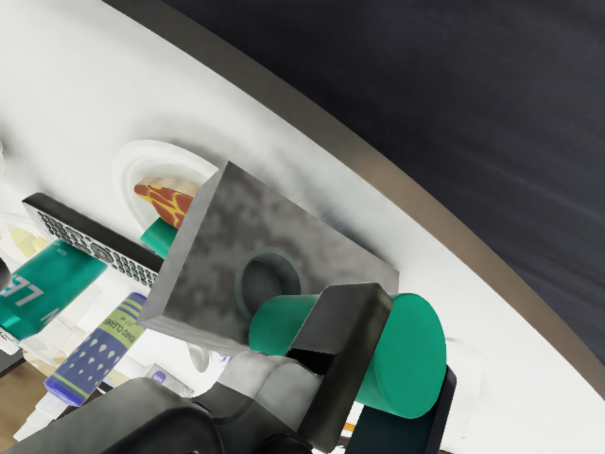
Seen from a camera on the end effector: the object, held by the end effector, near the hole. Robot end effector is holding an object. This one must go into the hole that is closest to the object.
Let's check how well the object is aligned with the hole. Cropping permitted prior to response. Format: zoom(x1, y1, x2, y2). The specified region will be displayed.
zoom(200, 154, 500, 454)
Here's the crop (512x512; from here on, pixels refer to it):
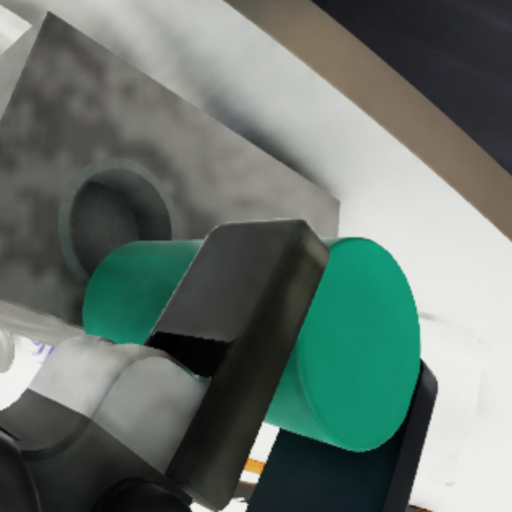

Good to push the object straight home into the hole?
Not yet. Tilt the object's back end 7° toward the top of the picture and 3° to the far side, pivoting on its leading end. Move the object 19.0 mm toward the top of the picture and 6.3 mm to the far side. Then slide it straight in.
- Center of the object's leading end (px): [139, 307]
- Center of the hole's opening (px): [123, 227]
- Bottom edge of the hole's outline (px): [134, 290]
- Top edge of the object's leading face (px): [132, 241]
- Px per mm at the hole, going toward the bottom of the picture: 4.0
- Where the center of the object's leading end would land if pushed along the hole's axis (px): [116, 309]
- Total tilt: 8°
